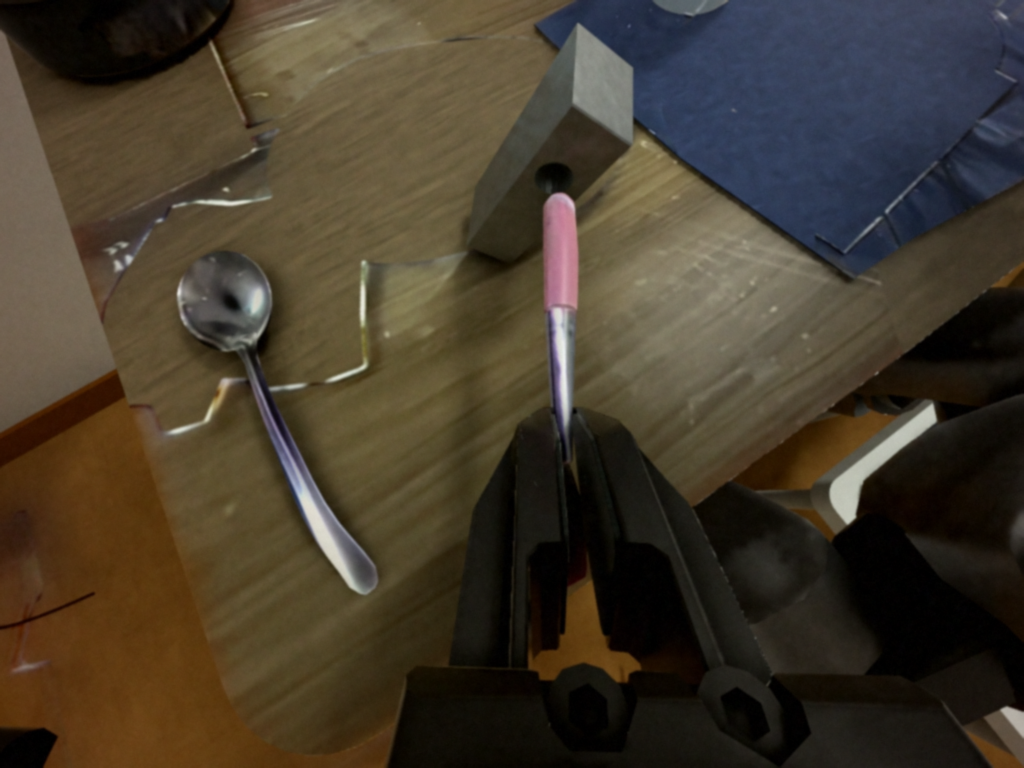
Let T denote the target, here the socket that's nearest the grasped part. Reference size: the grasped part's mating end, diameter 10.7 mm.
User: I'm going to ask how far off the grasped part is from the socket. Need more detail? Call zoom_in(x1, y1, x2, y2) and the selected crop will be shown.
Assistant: zoom_in(460, 70, 700, 310)
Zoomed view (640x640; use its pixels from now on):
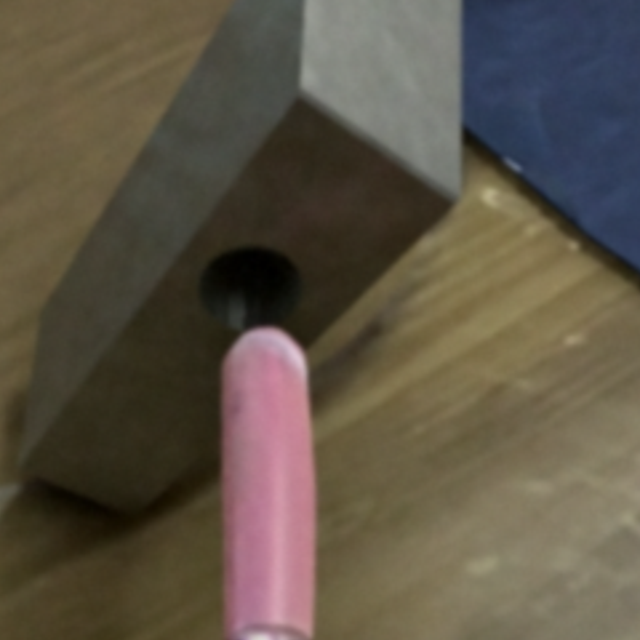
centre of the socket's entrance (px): (250, 290)
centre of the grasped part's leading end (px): (263, 343)
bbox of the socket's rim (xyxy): [198, 246, 302, 330]
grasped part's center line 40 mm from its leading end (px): (266, 620)
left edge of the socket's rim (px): (198, 288)
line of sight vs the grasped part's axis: 46 degrees
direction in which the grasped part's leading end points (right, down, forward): [0.03, -0.95, 0.30]
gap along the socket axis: 13 mm
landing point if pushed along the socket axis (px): (268, 264)

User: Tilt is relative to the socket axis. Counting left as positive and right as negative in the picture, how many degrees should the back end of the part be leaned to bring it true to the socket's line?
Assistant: 4°

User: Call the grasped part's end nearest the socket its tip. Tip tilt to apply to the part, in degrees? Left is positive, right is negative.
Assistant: -4°

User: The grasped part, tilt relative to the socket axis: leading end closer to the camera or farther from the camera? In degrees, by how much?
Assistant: farther, 1 degree

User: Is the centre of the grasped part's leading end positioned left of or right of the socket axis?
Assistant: right

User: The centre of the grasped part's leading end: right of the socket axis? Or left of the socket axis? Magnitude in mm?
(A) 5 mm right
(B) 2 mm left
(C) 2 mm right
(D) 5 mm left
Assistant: C

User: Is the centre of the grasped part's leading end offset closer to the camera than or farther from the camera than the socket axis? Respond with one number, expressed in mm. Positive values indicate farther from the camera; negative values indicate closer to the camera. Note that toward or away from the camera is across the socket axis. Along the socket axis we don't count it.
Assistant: -4

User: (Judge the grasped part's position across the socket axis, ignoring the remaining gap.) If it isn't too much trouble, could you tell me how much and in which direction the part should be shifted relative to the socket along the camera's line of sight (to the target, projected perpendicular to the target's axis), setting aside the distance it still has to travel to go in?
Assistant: 4 mm away from the camera
